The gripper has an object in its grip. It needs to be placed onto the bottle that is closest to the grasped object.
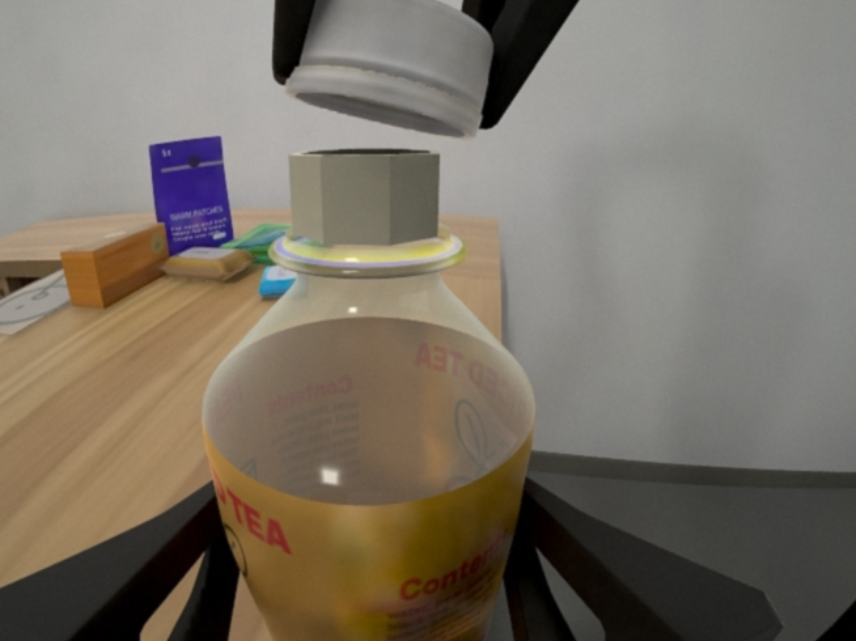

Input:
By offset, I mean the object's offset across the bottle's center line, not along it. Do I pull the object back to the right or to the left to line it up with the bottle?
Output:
left
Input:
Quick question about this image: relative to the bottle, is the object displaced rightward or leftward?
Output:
It's displaced rightward.
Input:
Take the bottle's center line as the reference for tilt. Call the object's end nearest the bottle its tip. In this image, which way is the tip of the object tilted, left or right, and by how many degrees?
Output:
Left, 14 degrees
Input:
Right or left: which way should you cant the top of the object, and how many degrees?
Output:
Left, 14 degrees
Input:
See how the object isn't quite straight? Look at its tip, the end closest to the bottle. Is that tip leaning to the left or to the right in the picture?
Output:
Left
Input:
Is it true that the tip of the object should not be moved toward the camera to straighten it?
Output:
Yes
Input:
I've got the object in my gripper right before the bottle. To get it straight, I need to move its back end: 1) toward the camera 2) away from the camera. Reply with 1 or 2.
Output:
1
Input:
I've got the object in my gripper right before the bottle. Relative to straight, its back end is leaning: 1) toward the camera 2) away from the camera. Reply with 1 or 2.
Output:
2
